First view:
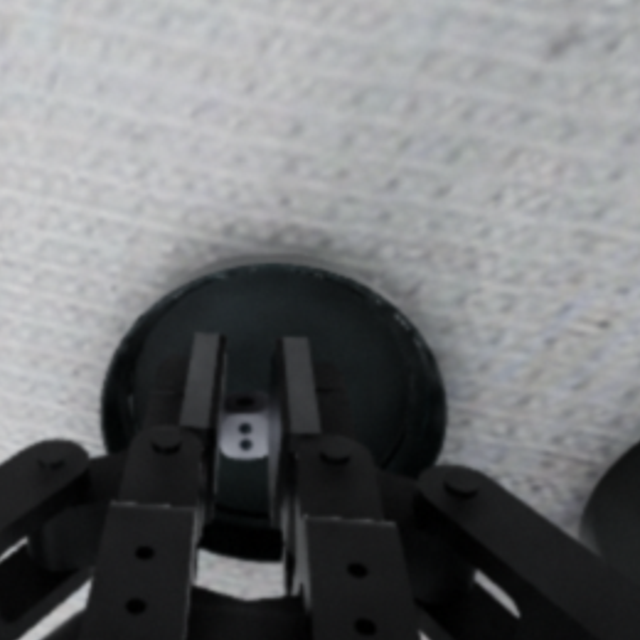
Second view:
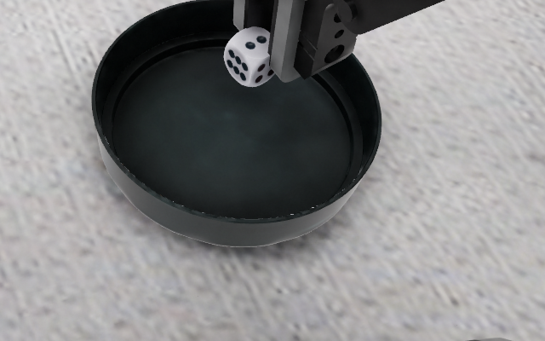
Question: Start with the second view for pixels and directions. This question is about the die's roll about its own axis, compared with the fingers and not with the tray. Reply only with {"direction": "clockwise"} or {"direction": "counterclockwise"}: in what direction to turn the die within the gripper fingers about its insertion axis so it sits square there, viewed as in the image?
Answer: {"direction": "clockwise"}
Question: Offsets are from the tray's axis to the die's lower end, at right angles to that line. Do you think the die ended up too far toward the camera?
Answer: No
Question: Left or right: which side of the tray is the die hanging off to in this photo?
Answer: right
